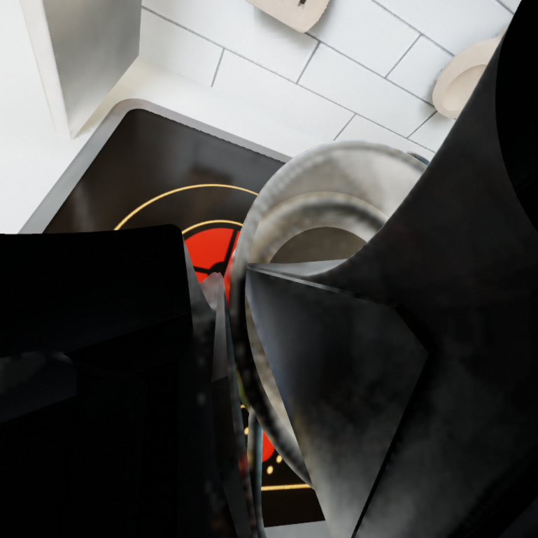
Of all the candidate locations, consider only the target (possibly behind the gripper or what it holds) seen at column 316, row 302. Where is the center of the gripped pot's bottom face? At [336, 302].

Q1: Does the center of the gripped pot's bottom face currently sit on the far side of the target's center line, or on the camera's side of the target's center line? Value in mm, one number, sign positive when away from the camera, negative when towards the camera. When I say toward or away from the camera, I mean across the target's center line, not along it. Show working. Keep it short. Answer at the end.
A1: Leading end at [336, 302], target at [316, 302]
Gap along the axis ≈ 34.8 mm
Pushed straight on, it lands at [307, 315]
Its miss has a component of 13.7 px towards the camera
Scale that way ≈ 1.62 px/mm
Offset = 13.7 / 1.62 = 8.5 mm
Answer: -8.5

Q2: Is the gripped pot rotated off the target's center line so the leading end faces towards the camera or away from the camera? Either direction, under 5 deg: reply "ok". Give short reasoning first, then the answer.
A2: Leading end at [336, 302]
10 mm back along its center line: [346, 299]
If it were straight, that would be at [346, 297]
The difference has a component of 0.5 px towards the camera
At about 1.84 px/mm, that's 0.5 / 1.84 = 0.3 mm
Its rear end leans asin(0.3 / 10) = 2° that way, so its leading end points away from the camera
Answer: ok

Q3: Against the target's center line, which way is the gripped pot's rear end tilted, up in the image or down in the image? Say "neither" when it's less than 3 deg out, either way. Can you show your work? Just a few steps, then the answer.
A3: Leading end at [336, 302]
10 mm back along its center line: [346, 299]
If it were straight, that would be at [346, 297]
The difference has a component of 1.5 px down in the image
At about 2.26 px/mm, that's 1.5 / 2.26 = 0.7 mm
Its rear end leans asin(0.7 / 10) = 4° that way, so its leading end points up in the image
Answer: down

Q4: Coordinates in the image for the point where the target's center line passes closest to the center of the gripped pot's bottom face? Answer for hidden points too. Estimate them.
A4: [346, 287]
